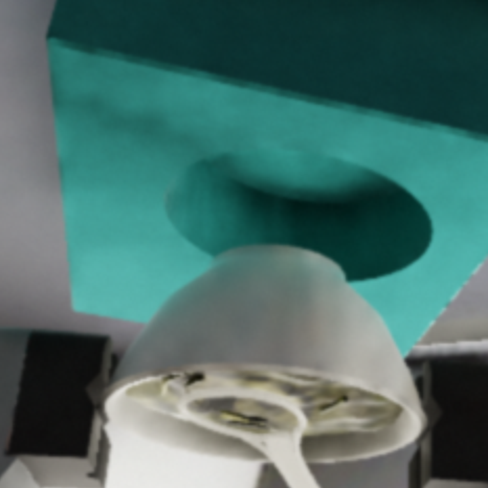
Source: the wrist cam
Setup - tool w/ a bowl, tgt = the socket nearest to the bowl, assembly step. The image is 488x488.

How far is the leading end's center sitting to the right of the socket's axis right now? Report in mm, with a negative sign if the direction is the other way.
-2.1
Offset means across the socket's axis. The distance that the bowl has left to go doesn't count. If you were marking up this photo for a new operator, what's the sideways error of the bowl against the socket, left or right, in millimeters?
Left, 2.1 mm
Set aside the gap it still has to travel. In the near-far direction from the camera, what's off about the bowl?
It's too near the camera.
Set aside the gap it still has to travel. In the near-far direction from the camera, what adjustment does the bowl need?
Move it farther from the camera.
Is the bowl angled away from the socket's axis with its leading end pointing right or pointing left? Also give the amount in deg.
left, 3°
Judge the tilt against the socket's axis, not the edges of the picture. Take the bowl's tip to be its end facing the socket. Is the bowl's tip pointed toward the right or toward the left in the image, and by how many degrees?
Toward the left, 3°
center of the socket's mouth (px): (298, 224)
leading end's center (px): (276, 275)
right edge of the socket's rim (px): (430, 244)
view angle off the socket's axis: 62°
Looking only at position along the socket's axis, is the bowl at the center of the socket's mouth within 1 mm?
no
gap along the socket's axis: 14.2 mm
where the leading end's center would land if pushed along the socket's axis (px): (289, 189)
